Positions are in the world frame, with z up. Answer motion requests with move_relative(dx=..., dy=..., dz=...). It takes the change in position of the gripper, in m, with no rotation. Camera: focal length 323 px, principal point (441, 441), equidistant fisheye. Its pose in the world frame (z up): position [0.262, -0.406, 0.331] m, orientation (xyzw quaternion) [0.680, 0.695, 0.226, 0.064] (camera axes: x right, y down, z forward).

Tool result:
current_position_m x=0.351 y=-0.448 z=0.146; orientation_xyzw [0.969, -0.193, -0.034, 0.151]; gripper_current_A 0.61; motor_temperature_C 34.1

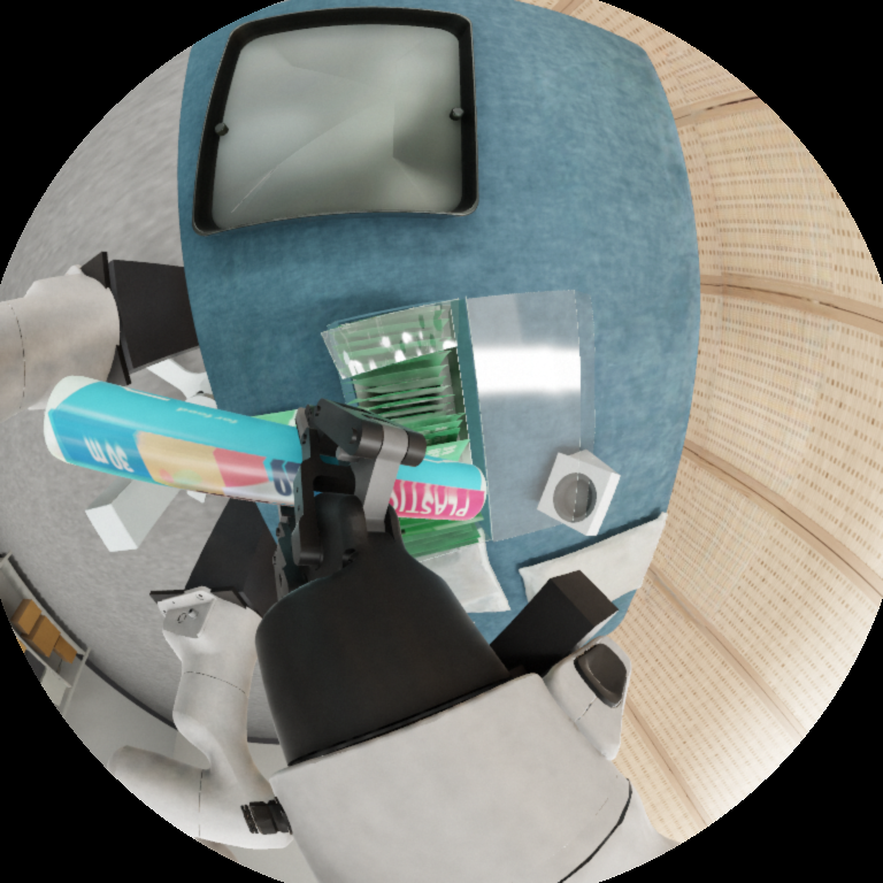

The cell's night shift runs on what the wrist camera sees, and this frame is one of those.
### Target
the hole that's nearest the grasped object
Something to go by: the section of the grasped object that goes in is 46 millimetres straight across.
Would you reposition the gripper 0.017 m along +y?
move_relative(dx=0.000, dy=0.017, dz=0.000)
